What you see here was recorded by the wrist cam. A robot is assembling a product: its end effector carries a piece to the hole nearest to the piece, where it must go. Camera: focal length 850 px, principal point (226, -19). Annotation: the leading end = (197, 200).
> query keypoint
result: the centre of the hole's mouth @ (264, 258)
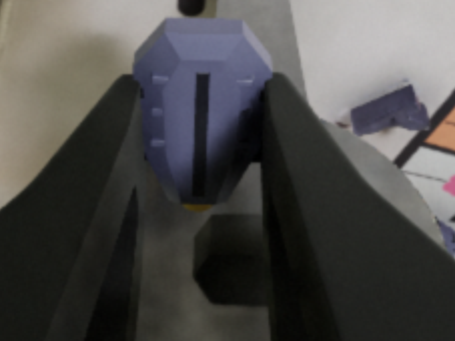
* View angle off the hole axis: 27.6 deg
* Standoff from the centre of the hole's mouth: 17.1 mm
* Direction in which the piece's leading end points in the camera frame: [-0.04, 0.89, 0.45]
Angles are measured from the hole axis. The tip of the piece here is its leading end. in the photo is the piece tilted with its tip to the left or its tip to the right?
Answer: right
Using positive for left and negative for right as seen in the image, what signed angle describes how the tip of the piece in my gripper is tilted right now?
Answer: -1.6°
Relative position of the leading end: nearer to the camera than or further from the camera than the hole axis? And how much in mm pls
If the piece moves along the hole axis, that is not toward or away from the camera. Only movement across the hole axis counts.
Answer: 1.2 mm nearer
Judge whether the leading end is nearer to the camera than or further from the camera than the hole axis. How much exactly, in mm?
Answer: 1.2 mm nearer
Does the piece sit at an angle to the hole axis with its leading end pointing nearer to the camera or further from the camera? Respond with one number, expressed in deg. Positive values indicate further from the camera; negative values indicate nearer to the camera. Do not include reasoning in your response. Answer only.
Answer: -18.0
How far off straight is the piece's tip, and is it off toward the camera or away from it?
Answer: 18.0°, toward the camera
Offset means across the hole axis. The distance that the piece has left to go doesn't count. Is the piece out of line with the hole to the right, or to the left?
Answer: left
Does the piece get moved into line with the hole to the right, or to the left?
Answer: right
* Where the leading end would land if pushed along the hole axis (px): (195, 257)
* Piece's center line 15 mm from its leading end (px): (201, 113)
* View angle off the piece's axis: 48.8 deg
